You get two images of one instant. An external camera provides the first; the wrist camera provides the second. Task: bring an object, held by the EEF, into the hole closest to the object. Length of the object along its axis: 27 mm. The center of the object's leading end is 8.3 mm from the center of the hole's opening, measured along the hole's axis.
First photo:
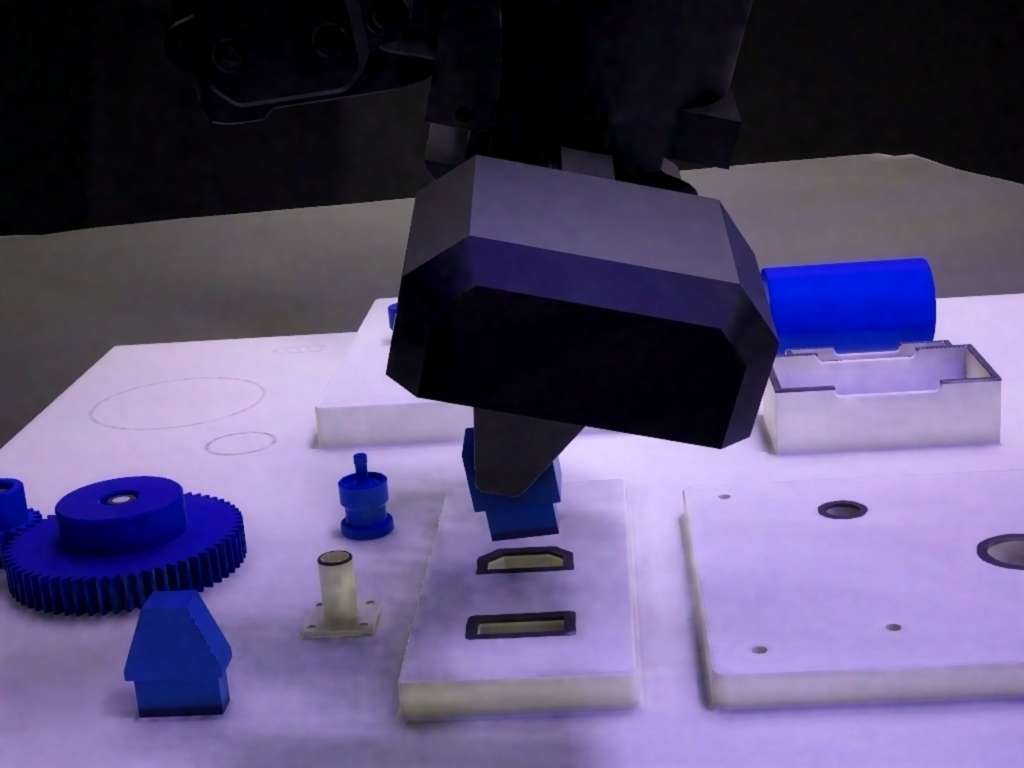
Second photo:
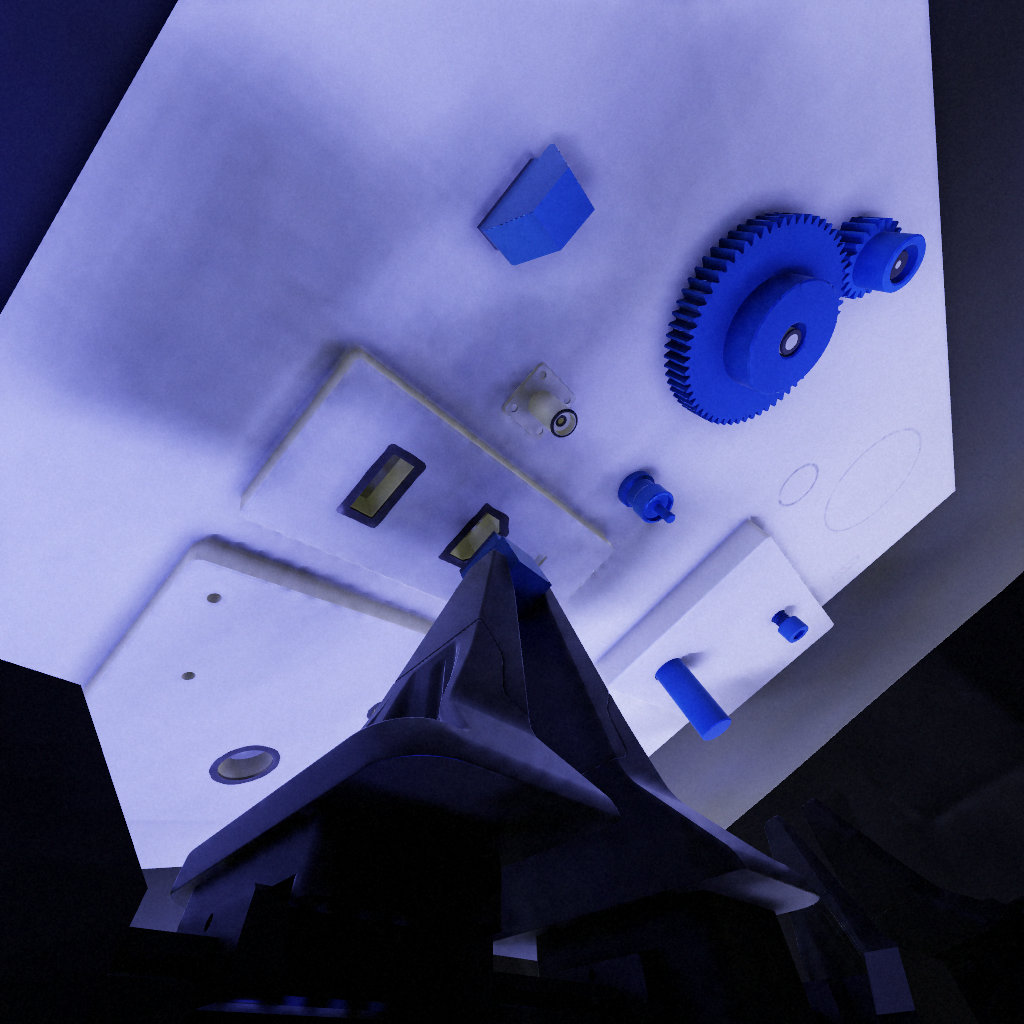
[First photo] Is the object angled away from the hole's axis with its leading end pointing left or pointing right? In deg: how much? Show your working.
Leading end at (526, 527)
10 mm back along its center line: (519, 494)
If it were straight, that would be at (523, 489)
The difference has a component of 4.6 px left
At about 4.15 px/mm, that's 4.6 / 4.15 = 1.1 mm
Its tail end leans asin(1.1 / 10) = 6° that way, so its leading end points right
=> right, 6°

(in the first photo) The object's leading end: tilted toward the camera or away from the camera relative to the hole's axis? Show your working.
Leading end at (526, 527)
10 mm back along its center line: (519, 494)
If it were straight, that would be at (523, 489)
The difference has a component of 3.3 px toward the camera
At about 1.45 px/mm, that's 3.3 / 1.45 = 2.3 mm
Its tail end leans asin(2.3 / 10) = 13° that way, so its leading end points away from the camera
=> away
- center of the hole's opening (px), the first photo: (525, 559)
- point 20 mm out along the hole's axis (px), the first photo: (519, 482)
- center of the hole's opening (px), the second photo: (478, 539)
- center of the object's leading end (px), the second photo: (485, 557)
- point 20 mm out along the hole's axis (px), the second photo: (501, 580)
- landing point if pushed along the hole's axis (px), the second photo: (477, 541)
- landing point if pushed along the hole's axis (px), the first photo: (528, 559)
